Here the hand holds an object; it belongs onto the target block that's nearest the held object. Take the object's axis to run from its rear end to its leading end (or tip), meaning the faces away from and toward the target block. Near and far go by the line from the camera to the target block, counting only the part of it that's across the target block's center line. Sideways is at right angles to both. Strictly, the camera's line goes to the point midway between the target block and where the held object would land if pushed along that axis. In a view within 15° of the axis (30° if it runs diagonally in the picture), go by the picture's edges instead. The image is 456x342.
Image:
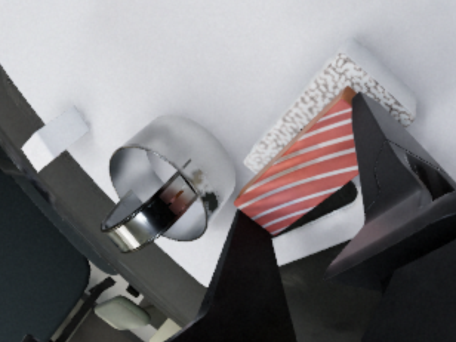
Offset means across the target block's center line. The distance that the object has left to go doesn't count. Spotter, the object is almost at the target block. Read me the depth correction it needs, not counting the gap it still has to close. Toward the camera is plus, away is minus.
+9.1 mm

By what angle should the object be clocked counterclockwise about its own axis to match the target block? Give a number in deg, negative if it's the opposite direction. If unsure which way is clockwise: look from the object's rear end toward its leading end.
+1.5

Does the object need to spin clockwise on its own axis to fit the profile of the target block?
no

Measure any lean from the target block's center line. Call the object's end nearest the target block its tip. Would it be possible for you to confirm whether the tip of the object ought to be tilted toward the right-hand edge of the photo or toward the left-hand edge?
It ought to be tilted toward the right-hand edge.

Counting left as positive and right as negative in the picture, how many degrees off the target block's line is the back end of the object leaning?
-1.8°

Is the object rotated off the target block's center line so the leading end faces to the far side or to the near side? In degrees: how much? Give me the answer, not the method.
1.0° to the near side
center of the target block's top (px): (319, 143)
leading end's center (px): (309, 163)
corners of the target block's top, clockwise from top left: (340, 48), (418, 119), (304, 213), (240, 163)
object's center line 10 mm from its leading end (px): (303, 178)
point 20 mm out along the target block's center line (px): (305, 172)
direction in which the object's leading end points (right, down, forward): [0.26, -0.57, 0.78]
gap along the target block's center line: 2.5 mm
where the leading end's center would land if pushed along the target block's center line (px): (311, 159)
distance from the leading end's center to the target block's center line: 9.1 mm
